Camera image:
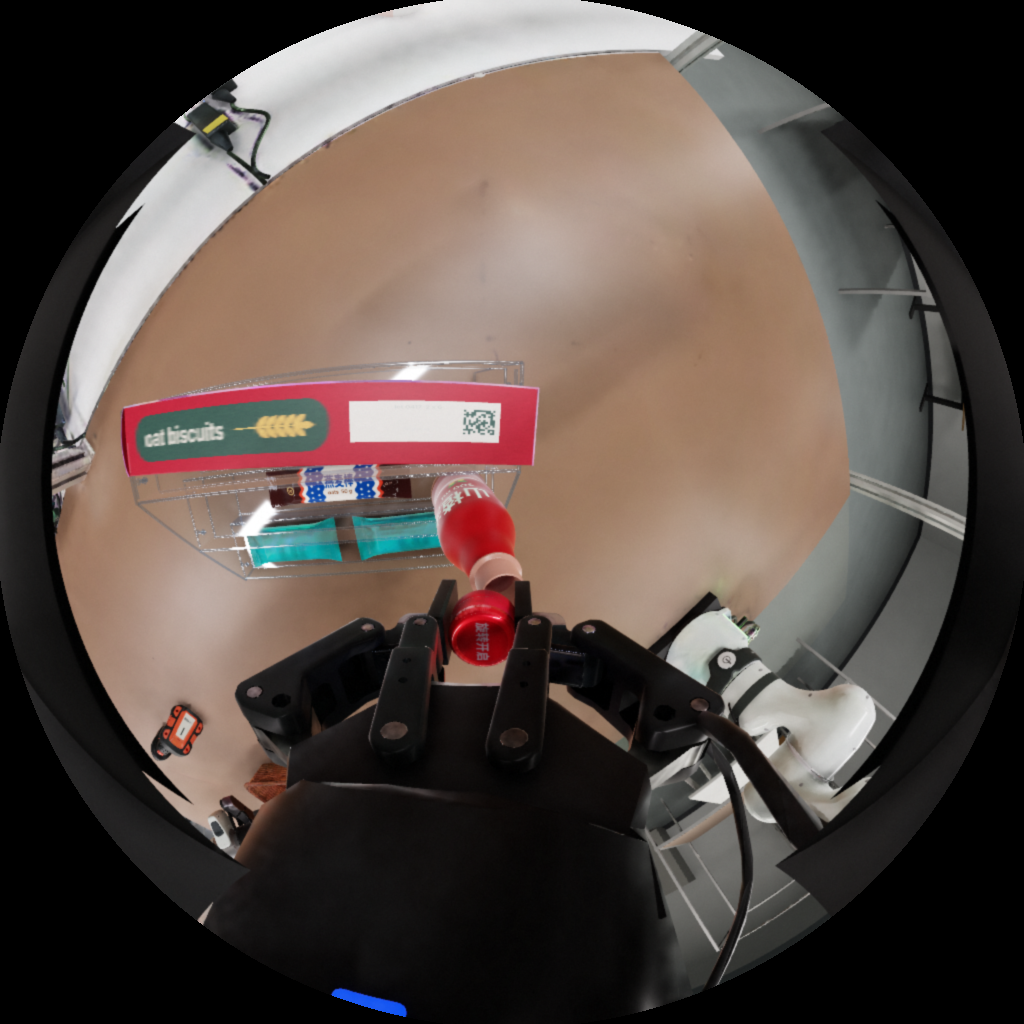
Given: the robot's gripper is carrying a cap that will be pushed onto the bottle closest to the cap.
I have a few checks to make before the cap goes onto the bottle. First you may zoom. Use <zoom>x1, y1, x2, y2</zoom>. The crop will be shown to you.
<zoom>400, 540, 550, 690</zoom>
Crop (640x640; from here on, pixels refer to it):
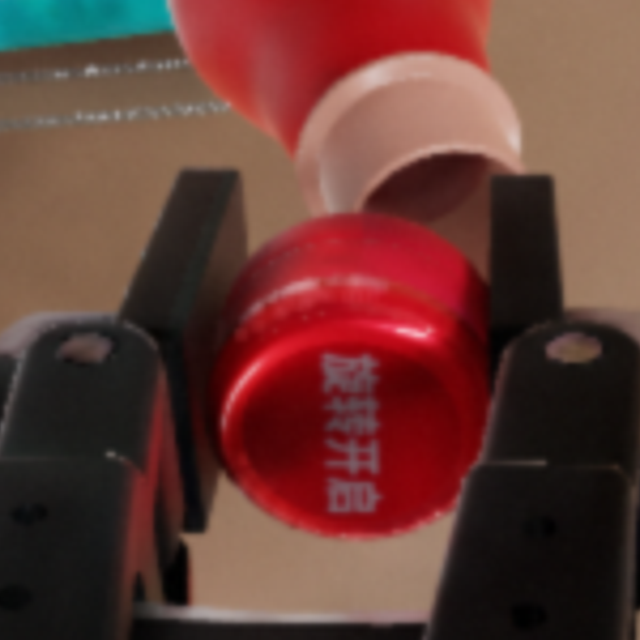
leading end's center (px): (360, 331)
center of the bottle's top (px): (444, 233)
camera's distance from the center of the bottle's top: 17.6 cm
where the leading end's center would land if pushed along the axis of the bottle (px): (328, 231)
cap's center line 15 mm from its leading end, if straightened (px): (391, 423)
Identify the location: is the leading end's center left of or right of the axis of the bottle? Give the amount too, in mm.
left, 12.3 mm
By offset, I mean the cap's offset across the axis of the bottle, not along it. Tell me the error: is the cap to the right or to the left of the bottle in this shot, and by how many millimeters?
To the left, 12.3 millimeters
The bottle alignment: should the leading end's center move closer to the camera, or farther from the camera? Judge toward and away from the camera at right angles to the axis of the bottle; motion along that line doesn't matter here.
farther
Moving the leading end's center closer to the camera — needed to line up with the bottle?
no
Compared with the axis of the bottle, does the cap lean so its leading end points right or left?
right
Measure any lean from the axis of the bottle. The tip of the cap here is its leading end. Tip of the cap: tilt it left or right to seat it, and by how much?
Left by 11°
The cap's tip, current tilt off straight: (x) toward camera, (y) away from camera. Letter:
y
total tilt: 15°
